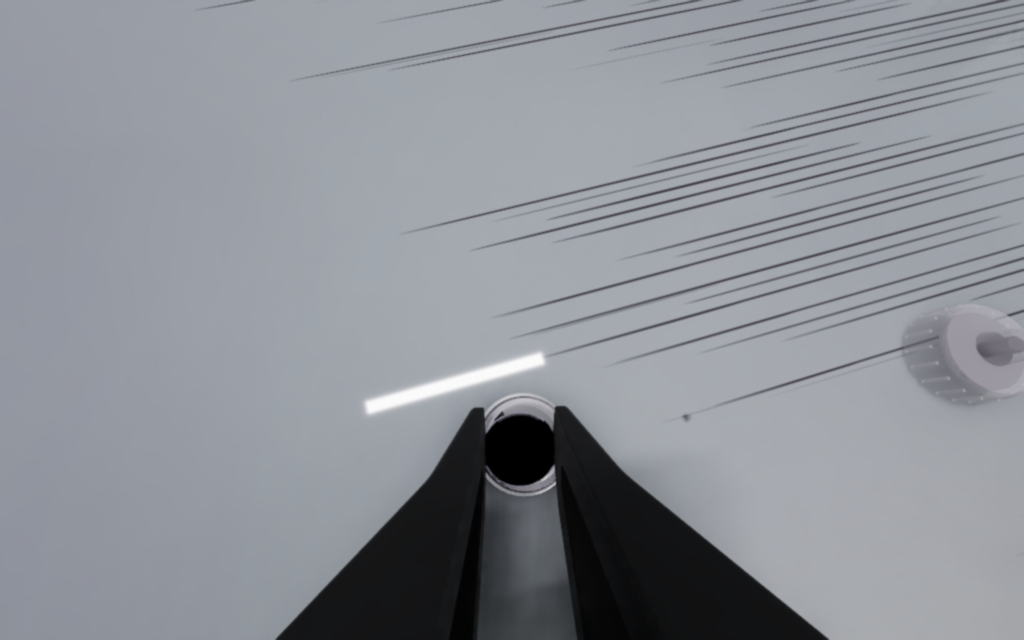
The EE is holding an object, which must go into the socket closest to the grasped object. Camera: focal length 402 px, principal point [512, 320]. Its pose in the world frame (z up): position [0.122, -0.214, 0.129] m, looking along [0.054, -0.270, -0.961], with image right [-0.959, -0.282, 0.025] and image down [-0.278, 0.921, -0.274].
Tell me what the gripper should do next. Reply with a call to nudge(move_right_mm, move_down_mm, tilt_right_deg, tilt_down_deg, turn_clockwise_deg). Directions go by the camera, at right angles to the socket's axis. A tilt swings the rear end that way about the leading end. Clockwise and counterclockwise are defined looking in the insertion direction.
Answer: nudge(1.7, -0.7, 0, -19, 0)
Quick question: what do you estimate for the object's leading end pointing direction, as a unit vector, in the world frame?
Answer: [0.09, -0.31, -0.95]
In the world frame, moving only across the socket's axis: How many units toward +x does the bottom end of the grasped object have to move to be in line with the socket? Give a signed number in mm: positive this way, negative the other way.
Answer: -1
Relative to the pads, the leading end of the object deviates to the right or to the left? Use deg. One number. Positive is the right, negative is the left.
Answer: 0
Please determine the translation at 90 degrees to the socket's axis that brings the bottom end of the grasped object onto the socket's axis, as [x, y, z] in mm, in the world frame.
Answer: [-1.5, -1.2, 0.0]
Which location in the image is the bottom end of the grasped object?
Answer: [519, 446]
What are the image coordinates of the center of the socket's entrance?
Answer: [525, 443]
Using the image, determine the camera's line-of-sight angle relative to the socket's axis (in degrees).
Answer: 3
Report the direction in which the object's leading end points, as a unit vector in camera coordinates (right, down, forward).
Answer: [-0.02, -0.05, 1.00]
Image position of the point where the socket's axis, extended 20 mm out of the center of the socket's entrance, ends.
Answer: [529, 444]
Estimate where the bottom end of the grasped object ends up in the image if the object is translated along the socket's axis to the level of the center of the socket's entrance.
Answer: [518, 445]
